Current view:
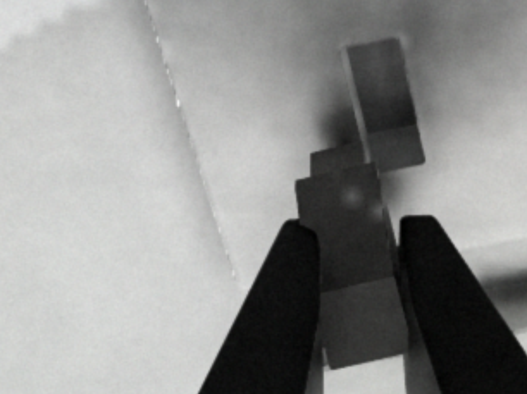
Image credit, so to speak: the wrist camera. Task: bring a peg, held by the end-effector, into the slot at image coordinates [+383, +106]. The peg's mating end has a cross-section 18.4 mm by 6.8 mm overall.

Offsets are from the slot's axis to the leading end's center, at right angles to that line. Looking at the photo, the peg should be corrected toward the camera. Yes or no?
Yes

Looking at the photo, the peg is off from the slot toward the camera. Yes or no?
No

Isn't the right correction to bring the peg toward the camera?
Yes

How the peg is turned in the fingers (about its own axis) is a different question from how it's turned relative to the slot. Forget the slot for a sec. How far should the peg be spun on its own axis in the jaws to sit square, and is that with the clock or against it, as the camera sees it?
13 degrees with the clock

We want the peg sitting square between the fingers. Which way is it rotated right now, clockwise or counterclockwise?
Right now it's rotated counterclockwise, by 13°.

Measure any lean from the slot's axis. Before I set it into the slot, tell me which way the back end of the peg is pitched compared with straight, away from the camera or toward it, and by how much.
Toward the camera by 8°

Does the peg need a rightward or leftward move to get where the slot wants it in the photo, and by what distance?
Rightward, 5.0 mm

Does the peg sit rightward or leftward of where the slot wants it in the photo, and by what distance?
Leftward, 5.0 mm

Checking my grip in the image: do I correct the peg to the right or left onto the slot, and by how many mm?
Right, 5.0 mm
